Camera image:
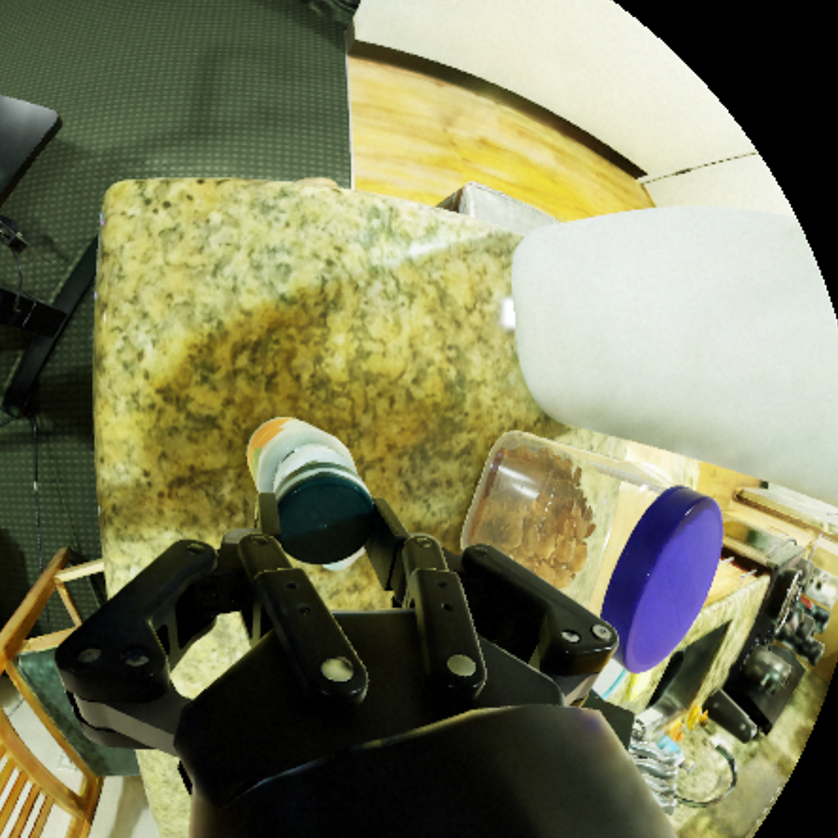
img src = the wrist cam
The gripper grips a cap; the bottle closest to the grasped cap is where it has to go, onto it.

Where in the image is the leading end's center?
[320, 506]
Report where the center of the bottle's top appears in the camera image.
[320, 493]
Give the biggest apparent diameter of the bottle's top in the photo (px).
86 px
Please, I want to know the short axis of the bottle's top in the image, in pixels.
79 px
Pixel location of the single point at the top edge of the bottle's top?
[321, 450]
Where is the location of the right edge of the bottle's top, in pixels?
[361, 492]
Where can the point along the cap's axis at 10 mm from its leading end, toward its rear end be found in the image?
[323, 520]
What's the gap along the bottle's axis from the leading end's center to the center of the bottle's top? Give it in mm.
15.8 mm
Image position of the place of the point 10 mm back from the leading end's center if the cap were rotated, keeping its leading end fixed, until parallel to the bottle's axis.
[326, 513]
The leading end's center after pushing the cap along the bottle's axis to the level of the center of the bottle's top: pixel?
[312, 495]
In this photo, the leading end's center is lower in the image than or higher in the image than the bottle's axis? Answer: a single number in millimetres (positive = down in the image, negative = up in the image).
0.9
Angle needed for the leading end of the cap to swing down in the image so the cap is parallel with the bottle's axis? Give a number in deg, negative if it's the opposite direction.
15
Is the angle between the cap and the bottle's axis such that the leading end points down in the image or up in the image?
up
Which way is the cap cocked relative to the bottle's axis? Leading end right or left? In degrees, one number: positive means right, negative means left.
5
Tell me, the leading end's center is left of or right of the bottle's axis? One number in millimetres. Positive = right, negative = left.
-3.6
